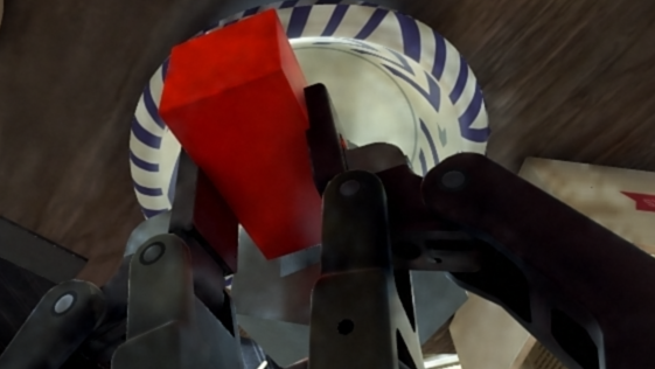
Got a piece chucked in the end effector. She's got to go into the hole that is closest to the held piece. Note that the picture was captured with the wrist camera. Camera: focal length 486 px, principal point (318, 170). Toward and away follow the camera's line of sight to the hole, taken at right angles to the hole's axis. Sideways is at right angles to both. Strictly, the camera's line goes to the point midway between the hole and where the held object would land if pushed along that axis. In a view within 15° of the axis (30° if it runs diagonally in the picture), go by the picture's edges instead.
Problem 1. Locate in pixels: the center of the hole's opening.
(320, 228)

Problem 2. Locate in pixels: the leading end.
(307, 211)

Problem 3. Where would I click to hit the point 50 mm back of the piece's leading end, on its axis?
(238, 89)

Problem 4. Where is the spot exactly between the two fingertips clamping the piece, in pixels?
(267, 131)

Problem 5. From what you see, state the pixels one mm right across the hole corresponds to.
3.0

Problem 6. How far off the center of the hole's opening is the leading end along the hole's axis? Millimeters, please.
9.4 mm

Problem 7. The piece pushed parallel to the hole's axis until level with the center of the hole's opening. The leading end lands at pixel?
(321, 231)

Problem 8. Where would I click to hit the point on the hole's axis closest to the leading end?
(306, 208)

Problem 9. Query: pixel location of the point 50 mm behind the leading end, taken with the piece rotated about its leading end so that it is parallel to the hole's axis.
(217, 82)

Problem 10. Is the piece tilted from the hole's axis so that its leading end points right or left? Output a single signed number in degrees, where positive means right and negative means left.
-3.8

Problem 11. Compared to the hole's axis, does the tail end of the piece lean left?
no

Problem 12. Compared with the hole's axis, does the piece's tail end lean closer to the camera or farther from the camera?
closer

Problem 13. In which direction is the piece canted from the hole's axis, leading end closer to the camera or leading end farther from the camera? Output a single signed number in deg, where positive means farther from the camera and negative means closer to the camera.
12.5

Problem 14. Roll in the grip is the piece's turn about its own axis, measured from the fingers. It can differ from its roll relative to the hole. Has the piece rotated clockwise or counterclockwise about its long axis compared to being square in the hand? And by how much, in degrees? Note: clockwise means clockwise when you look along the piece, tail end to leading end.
clockwise, 0.7°

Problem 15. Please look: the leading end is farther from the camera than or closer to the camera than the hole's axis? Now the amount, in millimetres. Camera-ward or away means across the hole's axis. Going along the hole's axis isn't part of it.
closer, 1.8 mm

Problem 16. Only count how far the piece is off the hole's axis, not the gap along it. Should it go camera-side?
No.
